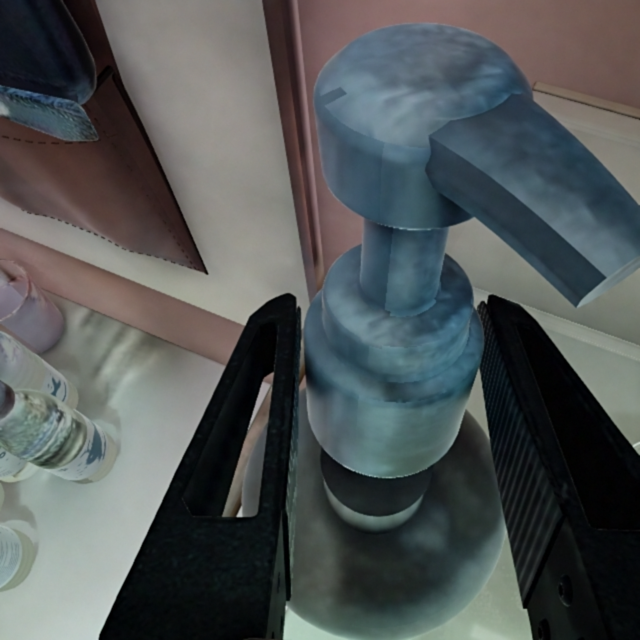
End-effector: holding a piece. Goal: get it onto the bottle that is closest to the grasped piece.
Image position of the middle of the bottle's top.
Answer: (376, 458)

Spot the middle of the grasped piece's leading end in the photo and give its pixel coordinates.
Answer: (383, 408)

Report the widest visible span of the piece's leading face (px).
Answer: 152 px

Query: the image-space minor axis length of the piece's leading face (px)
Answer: 131 px

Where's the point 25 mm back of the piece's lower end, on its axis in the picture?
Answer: (392, 330)

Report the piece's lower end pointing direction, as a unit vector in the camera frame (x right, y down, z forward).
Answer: [0.02, 0.62, 0.78]

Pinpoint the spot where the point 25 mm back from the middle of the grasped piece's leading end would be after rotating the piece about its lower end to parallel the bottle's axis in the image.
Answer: (388, 362)

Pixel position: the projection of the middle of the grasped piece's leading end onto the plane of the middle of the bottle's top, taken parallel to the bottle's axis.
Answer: (381, 425)

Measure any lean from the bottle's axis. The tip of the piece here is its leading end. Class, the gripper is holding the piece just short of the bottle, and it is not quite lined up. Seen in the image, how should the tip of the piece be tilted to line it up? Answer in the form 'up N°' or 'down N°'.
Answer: up 14°

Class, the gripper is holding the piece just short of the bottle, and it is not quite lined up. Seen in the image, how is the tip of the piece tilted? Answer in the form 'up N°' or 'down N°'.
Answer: down 14°

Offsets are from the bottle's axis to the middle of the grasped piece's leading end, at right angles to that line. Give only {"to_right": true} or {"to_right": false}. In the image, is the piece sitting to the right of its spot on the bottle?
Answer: {"to_right": true}

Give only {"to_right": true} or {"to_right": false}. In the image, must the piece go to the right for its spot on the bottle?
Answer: {"to_right": false}

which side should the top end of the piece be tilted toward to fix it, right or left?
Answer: left

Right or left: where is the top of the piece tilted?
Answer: right

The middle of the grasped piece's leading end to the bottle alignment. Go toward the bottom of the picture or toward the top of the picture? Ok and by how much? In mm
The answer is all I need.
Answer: Down, 6.9 mm

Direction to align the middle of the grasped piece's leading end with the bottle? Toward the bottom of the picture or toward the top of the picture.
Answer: Down
